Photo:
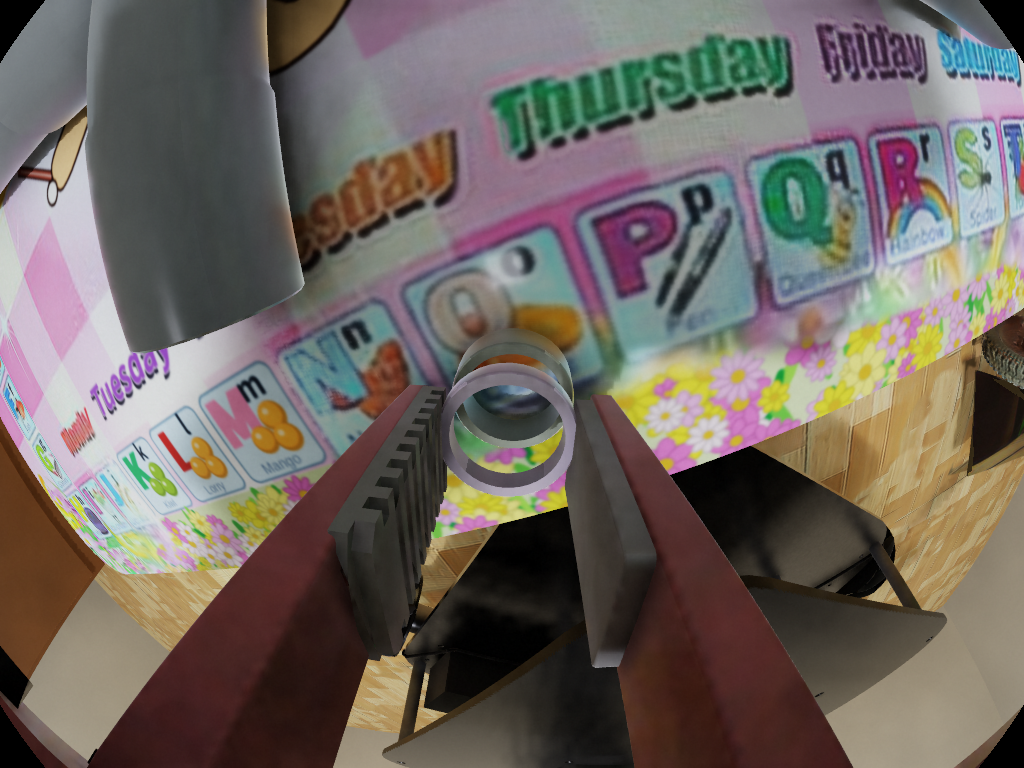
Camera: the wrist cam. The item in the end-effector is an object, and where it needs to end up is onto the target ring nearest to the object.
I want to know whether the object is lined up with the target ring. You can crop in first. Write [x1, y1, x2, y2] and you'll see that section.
[350, 290, 620, 560]
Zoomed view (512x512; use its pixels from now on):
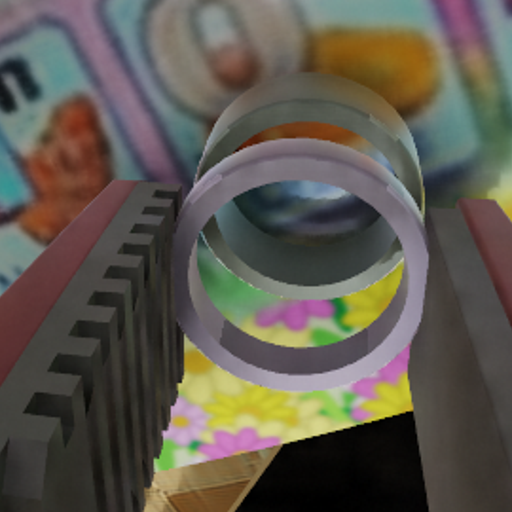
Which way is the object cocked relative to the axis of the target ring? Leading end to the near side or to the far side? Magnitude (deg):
Far side, 7°
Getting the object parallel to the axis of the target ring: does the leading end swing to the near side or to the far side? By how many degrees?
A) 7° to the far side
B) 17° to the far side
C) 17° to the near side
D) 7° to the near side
D
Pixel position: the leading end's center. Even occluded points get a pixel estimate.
(299, 259)
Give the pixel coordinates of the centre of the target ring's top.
(308, 208)
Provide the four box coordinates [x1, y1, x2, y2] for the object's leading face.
[173, 136, 428, 366]
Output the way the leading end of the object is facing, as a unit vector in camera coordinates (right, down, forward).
[0.03, -0.35, 0.94]
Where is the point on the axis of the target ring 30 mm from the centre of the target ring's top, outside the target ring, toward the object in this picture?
(291, 411)
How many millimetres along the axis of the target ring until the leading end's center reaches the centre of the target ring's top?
10.2 mm
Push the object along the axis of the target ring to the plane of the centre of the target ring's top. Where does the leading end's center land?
(304, 205)
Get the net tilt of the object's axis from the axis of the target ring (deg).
7°
